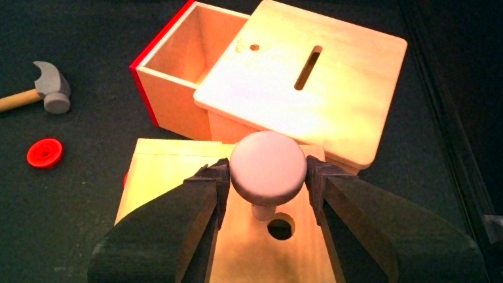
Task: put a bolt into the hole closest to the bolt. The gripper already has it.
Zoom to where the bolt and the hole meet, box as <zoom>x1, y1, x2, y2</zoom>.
<zoom>210, 150, 310, 250</zoom>
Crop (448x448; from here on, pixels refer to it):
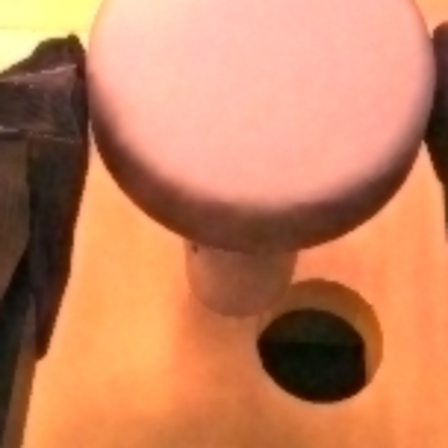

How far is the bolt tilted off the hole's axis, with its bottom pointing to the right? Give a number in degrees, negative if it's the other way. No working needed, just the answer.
1

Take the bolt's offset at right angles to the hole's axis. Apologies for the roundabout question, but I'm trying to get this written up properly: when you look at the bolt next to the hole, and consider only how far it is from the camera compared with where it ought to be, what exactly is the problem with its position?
It's too far from the camera

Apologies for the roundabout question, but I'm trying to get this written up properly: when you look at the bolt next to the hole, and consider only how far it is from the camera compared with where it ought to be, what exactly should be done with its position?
Move it closer to the camera

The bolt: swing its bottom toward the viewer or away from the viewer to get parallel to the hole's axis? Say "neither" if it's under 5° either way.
neither
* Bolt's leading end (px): (238, 266)
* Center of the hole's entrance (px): (320, 339)
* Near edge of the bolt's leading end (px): (226, 317)
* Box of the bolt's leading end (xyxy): [185, 217, 292, 318]
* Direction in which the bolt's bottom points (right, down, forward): [-0.01, 0.55, 0.83]
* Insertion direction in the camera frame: [-0.02, 0.54, 0.84]
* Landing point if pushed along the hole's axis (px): (236, 286)
